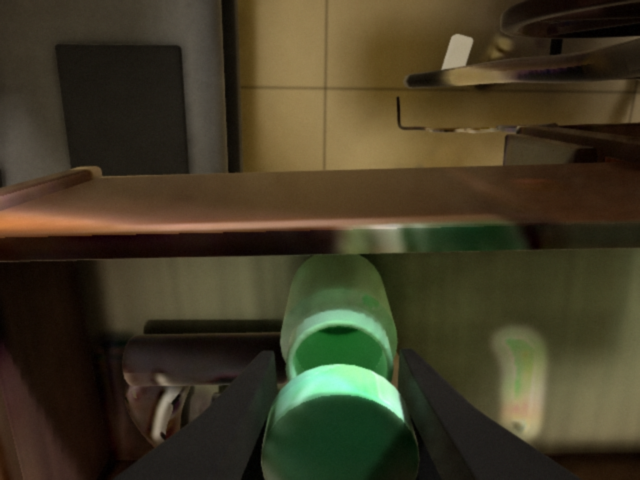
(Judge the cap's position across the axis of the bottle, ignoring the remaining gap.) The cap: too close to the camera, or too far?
Too far
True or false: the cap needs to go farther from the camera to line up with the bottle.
False
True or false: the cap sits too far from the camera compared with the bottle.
True
